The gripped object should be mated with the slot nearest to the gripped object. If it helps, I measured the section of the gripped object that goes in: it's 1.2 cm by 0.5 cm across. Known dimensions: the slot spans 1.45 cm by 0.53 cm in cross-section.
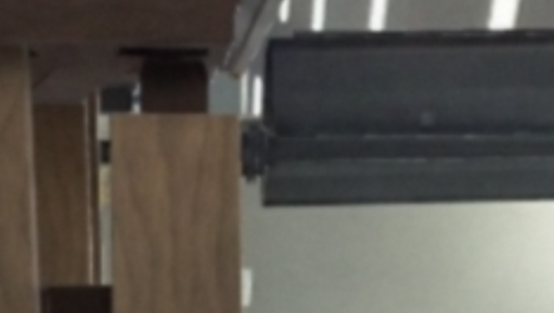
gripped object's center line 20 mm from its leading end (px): (175, 177)
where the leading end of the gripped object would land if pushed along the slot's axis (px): (173, 59)
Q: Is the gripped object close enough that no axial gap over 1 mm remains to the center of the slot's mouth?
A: yes
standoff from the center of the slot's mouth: 0.7 mm
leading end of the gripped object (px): (173, 63)
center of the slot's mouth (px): (161, 52)
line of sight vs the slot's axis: 78°
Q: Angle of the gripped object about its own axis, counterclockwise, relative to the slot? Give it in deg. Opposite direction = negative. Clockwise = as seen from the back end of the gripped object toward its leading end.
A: 0
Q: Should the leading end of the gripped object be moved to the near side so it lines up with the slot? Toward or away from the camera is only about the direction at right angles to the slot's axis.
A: yes
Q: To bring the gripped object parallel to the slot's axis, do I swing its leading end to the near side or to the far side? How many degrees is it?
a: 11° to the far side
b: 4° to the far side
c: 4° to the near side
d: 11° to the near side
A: d
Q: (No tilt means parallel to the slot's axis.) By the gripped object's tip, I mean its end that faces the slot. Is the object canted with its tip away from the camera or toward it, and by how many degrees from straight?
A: Tip away from the camera, 11°
